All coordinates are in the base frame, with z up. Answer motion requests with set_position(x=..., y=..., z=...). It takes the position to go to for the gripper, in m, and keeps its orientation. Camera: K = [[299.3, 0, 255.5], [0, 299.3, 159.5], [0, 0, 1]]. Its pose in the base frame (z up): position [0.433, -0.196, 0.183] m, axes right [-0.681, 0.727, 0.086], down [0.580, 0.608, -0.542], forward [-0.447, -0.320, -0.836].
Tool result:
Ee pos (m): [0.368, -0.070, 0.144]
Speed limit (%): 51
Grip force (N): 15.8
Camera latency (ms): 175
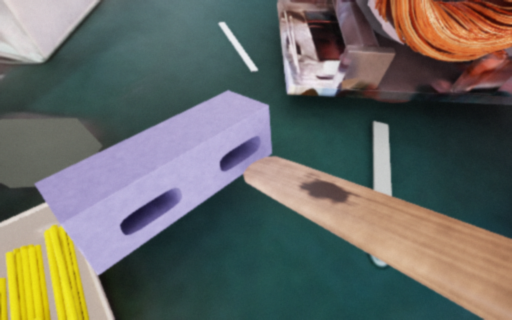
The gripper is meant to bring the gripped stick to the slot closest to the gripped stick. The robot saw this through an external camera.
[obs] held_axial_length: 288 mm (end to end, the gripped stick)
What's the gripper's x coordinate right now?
0.368 m
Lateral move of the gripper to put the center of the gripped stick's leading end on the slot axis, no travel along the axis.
set_position(x=0.368, y=-0.071, z=0.148)
